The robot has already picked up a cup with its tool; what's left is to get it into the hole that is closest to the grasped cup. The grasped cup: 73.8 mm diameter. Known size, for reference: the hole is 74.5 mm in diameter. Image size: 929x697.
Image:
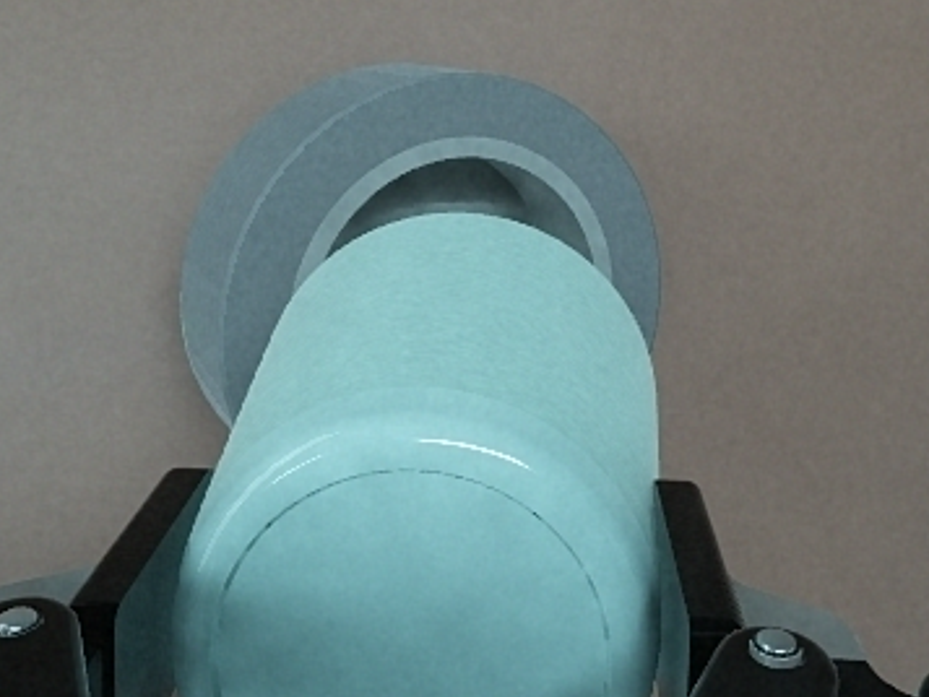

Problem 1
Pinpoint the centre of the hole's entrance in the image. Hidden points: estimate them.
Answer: (461, 312)
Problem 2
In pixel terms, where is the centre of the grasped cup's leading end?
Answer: (457, 407)
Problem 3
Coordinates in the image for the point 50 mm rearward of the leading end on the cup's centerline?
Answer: (433, 536)
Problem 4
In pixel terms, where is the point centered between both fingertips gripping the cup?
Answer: (434, 524)
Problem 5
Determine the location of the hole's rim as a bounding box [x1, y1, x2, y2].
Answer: [309, 157, 596, 467]
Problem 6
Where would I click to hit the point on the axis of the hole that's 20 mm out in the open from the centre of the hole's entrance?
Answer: (498, 334)
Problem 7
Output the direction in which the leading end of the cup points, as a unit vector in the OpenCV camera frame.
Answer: [0.02, -0.09, 1.00]
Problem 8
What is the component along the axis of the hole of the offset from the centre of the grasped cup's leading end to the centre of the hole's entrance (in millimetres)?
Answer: 53 mm
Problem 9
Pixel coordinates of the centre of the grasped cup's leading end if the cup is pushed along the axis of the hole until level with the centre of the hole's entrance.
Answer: (363, 333)
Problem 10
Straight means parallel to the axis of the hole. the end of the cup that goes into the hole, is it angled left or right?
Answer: right
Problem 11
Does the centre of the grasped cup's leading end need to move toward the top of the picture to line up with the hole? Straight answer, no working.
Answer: Yes
